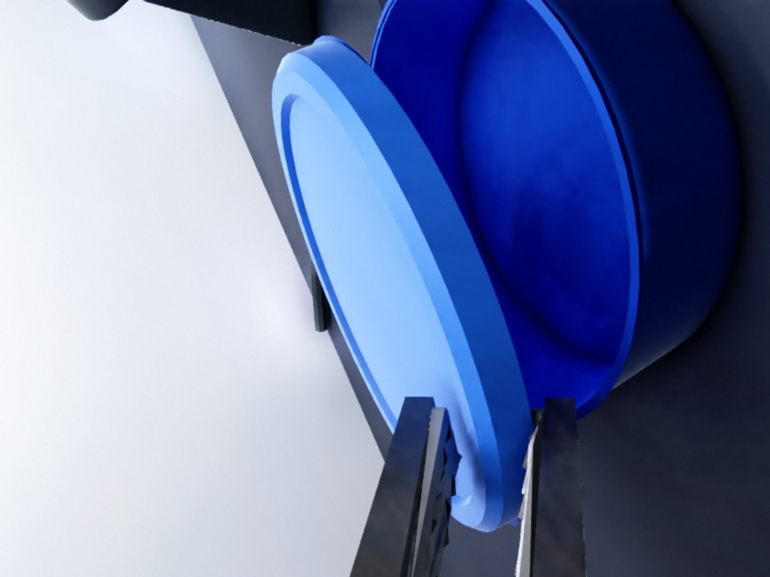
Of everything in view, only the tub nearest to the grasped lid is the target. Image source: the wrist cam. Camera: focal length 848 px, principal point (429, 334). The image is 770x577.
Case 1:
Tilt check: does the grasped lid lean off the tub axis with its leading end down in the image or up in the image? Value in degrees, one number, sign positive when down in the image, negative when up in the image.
-4
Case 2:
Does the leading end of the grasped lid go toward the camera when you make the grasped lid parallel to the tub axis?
no
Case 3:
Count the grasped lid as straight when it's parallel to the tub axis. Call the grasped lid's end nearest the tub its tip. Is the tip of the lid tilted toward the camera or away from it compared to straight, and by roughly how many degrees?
Toward the camera, 10°
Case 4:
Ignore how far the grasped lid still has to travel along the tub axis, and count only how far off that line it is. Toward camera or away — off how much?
4.5 mm away from the camera.
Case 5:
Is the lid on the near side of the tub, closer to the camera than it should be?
No
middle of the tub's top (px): (475, 201)
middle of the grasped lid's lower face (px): (409, 290)
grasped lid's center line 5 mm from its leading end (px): (385, 300)
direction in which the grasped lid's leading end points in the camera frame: [0.89, -0.38, 0.23]
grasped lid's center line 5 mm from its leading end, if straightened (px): (386, 298)
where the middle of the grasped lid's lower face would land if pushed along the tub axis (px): (483, 264)
